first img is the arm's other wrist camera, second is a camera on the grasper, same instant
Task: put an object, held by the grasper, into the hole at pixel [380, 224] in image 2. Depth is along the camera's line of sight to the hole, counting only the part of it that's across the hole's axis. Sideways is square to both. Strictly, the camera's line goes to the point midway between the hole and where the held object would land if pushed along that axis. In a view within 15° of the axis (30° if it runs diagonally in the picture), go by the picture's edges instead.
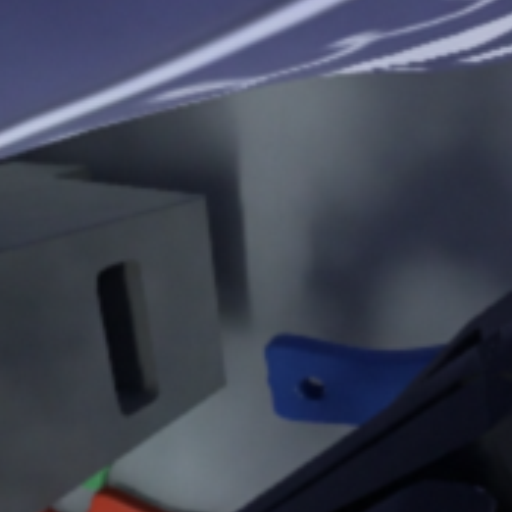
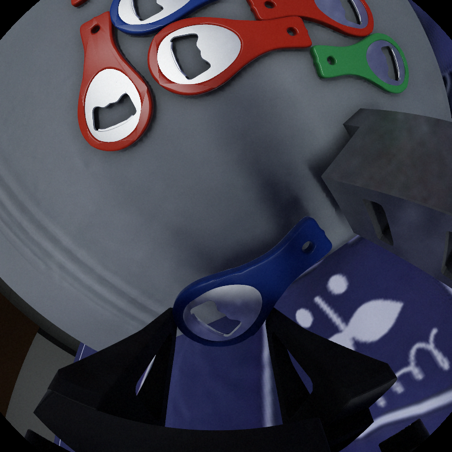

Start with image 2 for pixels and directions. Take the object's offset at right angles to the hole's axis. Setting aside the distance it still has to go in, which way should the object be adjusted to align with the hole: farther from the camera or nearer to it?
Nearer
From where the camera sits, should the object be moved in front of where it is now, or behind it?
in front
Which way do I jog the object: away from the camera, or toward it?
toward
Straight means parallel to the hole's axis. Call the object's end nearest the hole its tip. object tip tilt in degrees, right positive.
6.6
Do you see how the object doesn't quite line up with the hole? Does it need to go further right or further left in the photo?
It needs to go further right.
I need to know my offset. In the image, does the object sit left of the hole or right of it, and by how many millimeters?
Left of it, 22 mm
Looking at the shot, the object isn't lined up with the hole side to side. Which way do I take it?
Right
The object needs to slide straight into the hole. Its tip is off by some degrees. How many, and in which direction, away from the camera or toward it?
2.8 degrees, toward the camera.
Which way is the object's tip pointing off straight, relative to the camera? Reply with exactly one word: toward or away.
toward
